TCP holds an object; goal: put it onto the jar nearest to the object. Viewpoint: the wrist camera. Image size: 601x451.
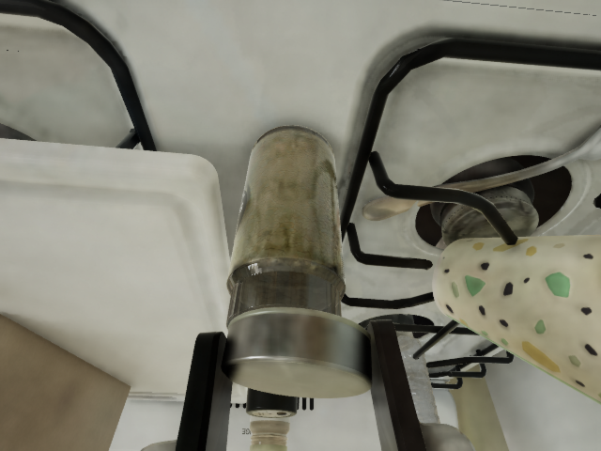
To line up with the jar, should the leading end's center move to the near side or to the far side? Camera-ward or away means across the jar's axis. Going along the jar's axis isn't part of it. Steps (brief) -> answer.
Leading end at [299, 336], jar at [284, 330]
Gap along the axis ≈ 2.9 mm
Pushed straight on, it lands at [299, 327]
Its miss has a component of 3.3 px to the near side
Scale that way ≈ 1.15 px/mm
Offset = 3.3 / 1.15 = 2.9 mm
Final answer: Far side
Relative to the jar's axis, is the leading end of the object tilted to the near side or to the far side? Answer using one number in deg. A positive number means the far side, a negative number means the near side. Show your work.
If it were straight, the object would be seen about 70° from end-on
It's seen about 71° from end-on
Its rear end leans 71 - 70 = 1° to the far side, so its leading end points to the near side
Final answer: -1
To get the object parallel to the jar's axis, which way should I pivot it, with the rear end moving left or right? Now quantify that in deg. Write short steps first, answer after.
Leading end at [299, 336]
10 mm back along its center line: [296, 369]
If it were straight, that would be at [298, 369]
The difference has a component of 2.5 px left
At about 3.32 px/mm, that's 2.5 / 3.32 = 0.8 mm
Its rear end leans asin(0.8 / 10) = 5° that way, so its leading end points right
Final answer: 5° right
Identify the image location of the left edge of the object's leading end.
[229, 329]
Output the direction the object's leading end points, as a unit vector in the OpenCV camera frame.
[0.09, -0.78, 0.62]
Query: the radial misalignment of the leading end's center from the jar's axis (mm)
5.8
